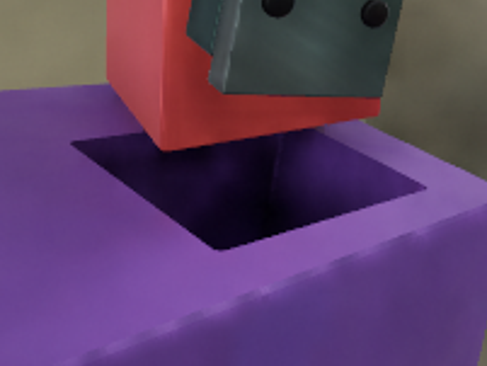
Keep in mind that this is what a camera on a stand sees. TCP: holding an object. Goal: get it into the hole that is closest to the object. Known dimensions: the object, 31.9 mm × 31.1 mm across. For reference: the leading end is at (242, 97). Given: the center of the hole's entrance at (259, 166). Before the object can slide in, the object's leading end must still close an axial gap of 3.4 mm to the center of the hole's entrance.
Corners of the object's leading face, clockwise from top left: (104, 78), (296, 59), (381, 116), (161, 153)
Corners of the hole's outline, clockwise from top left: (67, 141), (284, 113), (430, 188), (217, 253)
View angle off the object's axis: 70°
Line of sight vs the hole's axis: 68°
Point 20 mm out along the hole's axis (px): (285, 23)
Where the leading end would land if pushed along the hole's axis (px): (238, 117)

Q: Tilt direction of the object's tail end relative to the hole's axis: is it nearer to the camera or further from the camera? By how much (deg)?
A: Nearer, 3°

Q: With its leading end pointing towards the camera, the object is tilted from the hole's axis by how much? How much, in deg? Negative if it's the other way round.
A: -3

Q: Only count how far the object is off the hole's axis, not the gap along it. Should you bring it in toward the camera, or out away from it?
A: In toward the camera

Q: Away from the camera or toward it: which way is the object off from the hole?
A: away

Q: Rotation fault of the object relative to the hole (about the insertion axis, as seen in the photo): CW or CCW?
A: CW

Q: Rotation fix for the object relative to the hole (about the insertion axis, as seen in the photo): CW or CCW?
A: CCW
